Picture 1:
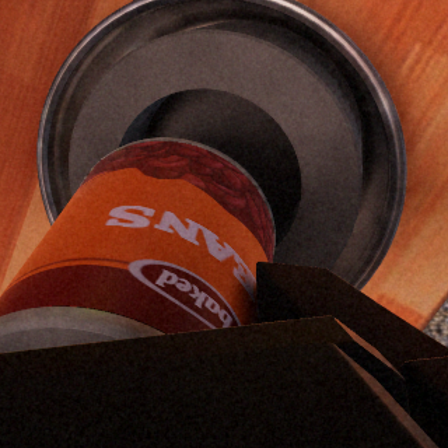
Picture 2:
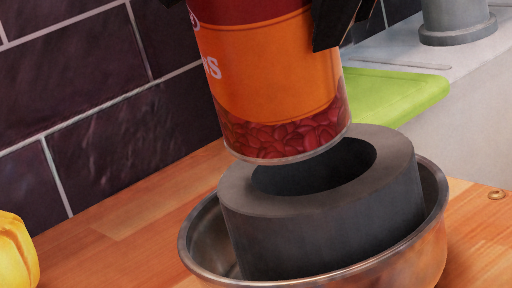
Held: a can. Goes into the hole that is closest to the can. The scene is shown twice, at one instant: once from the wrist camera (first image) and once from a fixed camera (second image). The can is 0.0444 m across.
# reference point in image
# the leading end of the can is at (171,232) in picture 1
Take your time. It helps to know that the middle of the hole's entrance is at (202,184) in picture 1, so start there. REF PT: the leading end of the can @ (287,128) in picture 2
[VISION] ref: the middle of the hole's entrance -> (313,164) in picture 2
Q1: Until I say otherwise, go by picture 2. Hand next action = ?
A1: Swing the can's back end 9° away from the viewer, pivoting on its leading end. Shift the can 5.6 mm to the right and 3.9 mm away from the viewer. Then push it straight in.
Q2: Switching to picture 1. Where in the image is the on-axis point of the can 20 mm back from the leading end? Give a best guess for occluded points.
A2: (152,283)
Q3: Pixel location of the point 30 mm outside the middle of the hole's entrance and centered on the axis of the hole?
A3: (167,228)
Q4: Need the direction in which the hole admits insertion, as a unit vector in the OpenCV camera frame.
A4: [0.34, -0.32, 0.88]
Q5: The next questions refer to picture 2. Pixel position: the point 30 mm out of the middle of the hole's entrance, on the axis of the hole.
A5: (294,86)
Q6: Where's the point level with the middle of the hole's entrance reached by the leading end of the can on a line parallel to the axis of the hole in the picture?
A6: (298,173)
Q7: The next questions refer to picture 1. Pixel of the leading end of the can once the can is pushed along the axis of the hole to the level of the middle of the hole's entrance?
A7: (190,207)
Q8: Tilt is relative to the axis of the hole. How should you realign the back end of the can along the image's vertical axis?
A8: Tilt it up
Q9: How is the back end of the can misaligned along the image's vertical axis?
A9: Tilted down
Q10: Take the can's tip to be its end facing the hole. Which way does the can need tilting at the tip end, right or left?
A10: Right
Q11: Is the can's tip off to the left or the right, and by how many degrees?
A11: The left, 6°
